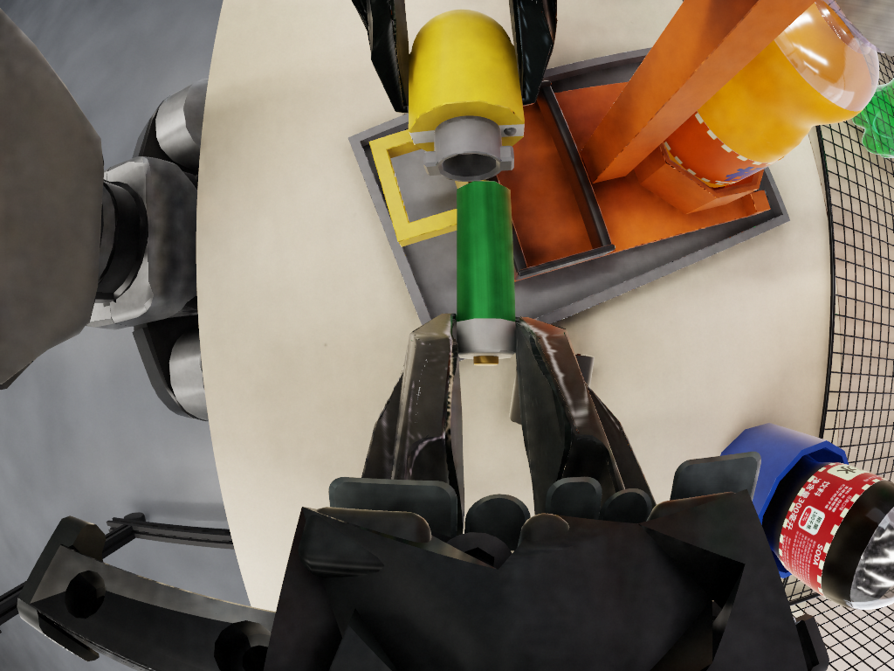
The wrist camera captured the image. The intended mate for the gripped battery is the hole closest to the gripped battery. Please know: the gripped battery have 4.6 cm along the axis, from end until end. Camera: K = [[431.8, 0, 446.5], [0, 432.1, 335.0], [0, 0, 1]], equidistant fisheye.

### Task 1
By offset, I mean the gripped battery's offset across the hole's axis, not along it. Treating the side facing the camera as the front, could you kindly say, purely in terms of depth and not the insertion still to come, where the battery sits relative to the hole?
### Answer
In front of it

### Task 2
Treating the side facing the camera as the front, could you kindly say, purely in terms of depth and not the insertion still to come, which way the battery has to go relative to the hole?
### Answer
Toward the back

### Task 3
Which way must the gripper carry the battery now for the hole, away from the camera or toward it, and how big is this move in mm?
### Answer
Away from the camera, 7 mm.

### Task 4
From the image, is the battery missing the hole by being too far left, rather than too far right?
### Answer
No

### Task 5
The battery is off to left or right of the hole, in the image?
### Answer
Right

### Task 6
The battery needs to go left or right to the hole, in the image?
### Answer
Left

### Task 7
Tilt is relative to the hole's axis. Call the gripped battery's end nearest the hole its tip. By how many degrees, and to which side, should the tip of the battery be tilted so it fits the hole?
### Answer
2° to the left

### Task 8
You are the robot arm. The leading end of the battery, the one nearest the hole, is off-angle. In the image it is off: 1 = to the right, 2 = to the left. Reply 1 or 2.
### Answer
1

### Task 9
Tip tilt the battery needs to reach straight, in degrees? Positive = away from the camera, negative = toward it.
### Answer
-5°
